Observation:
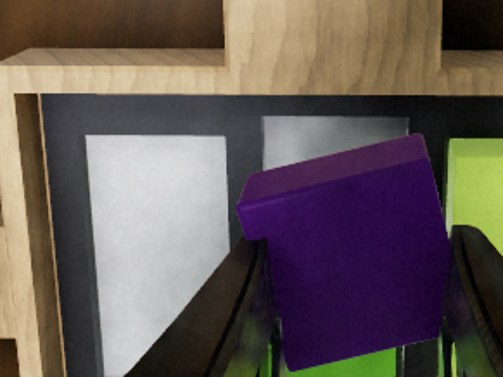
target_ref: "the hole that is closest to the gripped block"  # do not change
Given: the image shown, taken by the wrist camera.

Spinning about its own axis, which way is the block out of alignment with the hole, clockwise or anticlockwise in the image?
It's out anticlockwise.

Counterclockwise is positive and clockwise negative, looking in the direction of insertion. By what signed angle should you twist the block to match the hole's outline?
-15°

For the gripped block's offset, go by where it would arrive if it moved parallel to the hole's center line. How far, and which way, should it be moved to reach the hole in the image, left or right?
4 mm left

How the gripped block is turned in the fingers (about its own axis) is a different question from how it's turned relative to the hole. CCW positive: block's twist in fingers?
+13°

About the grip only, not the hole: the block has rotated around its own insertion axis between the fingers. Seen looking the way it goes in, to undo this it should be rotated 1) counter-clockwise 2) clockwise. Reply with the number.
2

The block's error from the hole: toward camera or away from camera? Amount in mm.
Toward camera, 8 mm.
